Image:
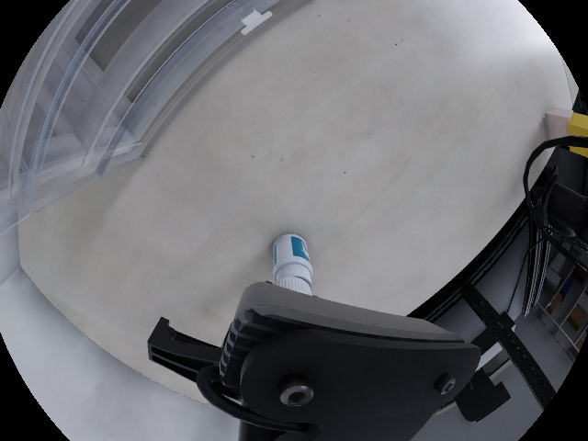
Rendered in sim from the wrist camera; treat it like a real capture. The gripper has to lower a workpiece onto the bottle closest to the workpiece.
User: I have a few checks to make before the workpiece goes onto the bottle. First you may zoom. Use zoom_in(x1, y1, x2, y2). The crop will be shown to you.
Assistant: zoom_in(230, 250, 330, 350)
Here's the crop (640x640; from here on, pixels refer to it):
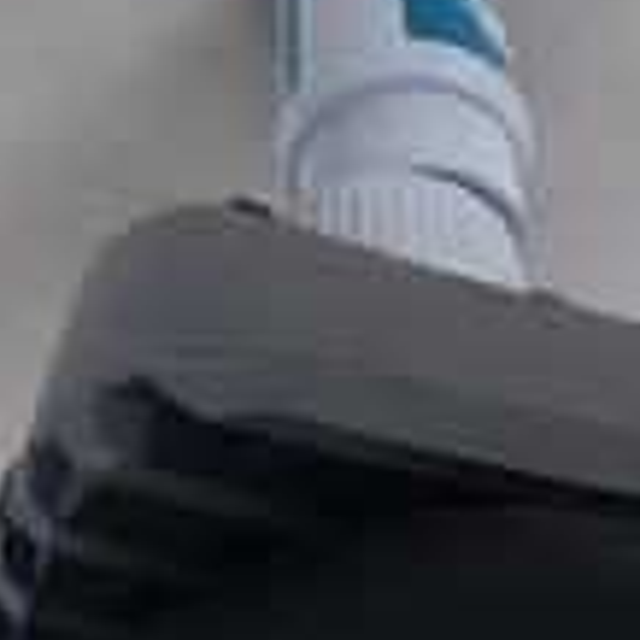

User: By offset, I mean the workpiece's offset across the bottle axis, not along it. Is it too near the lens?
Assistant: No

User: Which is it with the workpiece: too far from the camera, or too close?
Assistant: Too far from the camera, 2.0 mm.

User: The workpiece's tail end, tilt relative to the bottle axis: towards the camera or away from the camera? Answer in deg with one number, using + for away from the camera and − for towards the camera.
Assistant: -3

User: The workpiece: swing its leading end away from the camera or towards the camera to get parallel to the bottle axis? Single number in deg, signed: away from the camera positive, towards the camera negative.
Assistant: -3

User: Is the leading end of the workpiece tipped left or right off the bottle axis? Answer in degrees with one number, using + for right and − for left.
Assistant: 0
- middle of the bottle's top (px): (415, 252)
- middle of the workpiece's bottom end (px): (385, 273)
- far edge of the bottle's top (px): (422, 330)
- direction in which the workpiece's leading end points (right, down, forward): [-0.07, -0.37, 0.93]
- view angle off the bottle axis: 43°
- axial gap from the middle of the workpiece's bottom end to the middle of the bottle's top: 0.0014 m
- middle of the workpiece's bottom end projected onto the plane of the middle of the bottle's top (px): (385, 266)
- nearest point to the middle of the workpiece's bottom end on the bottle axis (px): (416, 259)
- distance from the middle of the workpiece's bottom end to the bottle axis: 0.0047 m
